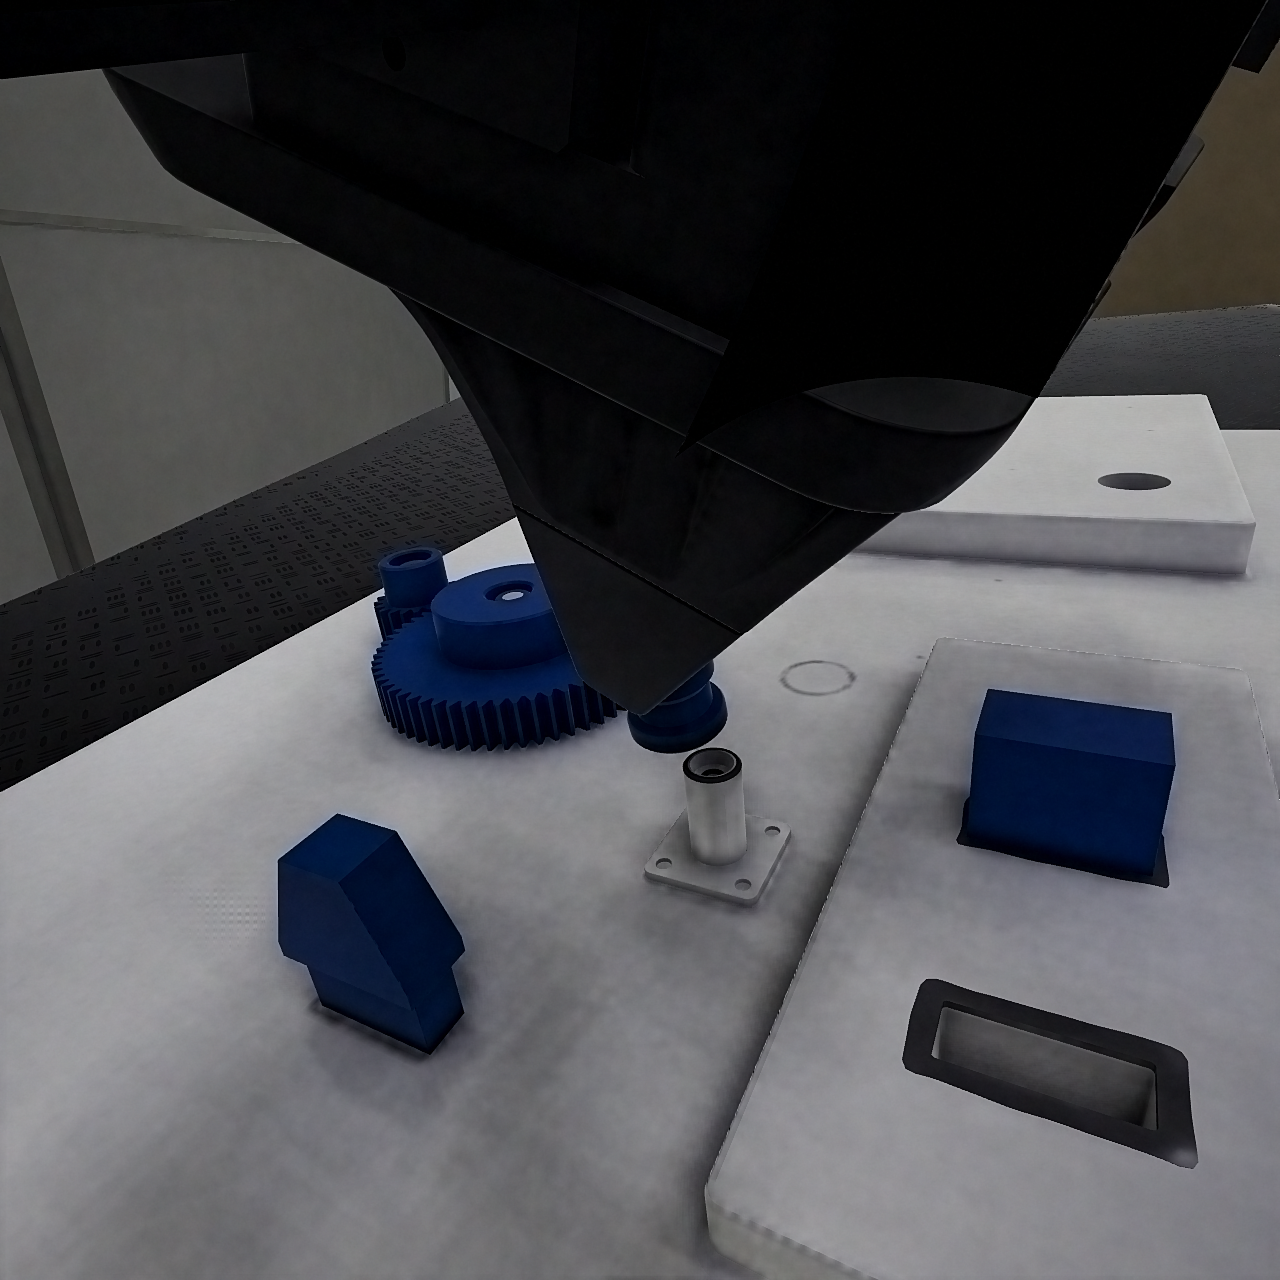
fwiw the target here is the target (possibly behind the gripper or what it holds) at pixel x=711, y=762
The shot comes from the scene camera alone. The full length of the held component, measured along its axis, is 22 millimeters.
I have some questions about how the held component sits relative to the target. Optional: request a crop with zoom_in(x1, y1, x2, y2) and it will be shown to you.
zoom_in(580, 620, 760, 800)
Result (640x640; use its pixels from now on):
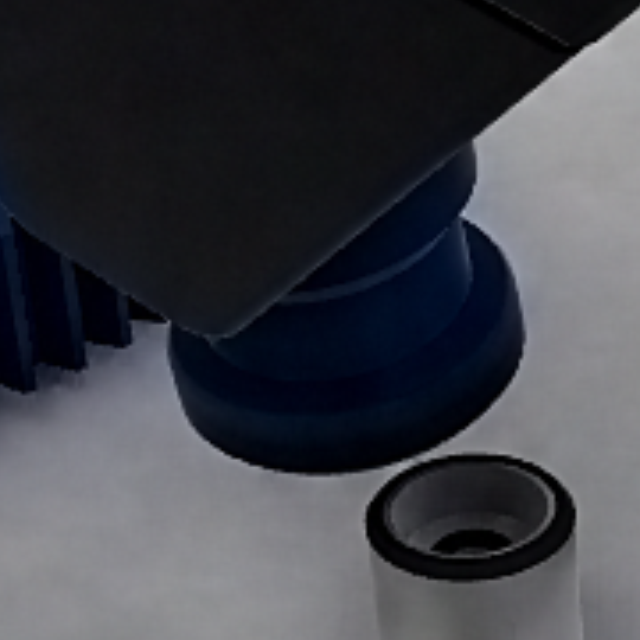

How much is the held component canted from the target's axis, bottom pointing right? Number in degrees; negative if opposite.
5.9

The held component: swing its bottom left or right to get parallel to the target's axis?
left

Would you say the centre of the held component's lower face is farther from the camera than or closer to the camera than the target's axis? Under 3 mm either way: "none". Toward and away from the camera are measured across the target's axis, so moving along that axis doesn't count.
farther

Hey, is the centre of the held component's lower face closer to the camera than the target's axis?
no

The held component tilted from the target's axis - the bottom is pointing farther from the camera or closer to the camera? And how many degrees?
farther, 7.2°
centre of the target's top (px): (469, 507)
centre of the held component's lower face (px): (352, 363)
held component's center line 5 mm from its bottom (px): (329, 269)
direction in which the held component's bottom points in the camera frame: [0.21, 0.82, 0.53]
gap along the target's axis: 3 mm
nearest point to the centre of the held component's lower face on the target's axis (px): (464, 450)
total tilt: 9.3°
